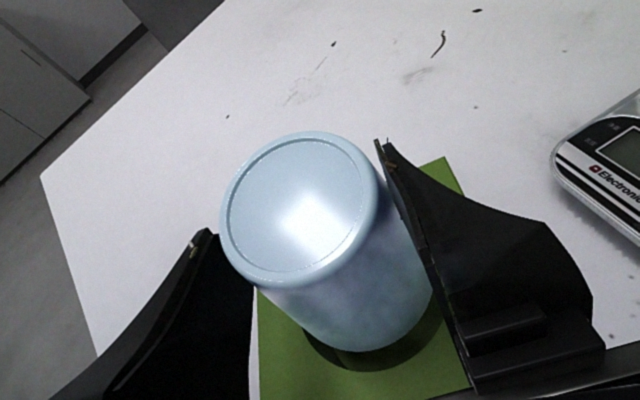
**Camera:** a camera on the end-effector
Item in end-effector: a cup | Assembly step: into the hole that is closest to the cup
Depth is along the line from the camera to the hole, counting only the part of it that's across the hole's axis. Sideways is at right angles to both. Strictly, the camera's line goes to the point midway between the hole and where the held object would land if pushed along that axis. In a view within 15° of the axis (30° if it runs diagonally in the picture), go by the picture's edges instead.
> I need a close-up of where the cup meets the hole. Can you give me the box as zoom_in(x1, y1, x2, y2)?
zoom_in(170, 30, 540, 400)
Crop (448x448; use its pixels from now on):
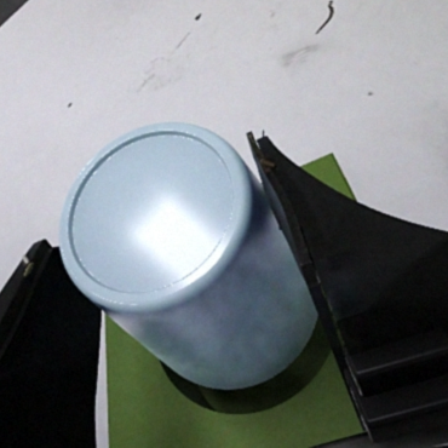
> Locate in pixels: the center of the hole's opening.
(238, 308)
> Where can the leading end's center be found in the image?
(225, 290)
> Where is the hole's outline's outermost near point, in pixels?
(309, 382)
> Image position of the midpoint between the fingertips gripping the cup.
(161, 211)
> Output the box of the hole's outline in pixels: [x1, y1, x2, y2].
[154, 223, 339, 414]
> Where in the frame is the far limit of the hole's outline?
(186, 253)
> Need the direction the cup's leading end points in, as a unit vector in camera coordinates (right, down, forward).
[0.34, 0.43, 0.84]
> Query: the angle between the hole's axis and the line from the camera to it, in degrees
30.0°
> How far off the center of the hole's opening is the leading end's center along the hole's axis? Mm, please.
7 mm
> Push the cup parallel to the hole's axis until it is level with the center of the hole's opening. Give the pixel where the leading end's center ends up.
(232, 297)
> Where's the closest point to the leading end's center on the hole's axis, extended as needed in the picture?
(232, 301)
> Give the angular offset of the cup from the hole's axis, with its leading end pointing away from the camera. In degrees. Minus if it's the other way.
+10.8
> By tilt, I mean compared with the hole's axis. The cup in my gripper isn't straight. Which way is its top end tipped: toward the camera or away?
Toward the camera.
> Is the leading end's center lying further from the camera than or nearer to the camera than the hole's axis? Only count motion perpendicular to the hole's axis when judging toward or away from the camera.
further
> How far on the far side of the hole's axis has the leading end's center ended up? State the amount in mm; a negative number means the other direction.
+6
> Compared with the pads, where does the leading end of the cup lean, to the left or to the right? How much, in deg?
left, 1.2°
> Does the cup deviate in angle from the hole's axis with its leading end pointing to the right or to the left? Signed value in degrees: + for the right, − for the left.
-0.1
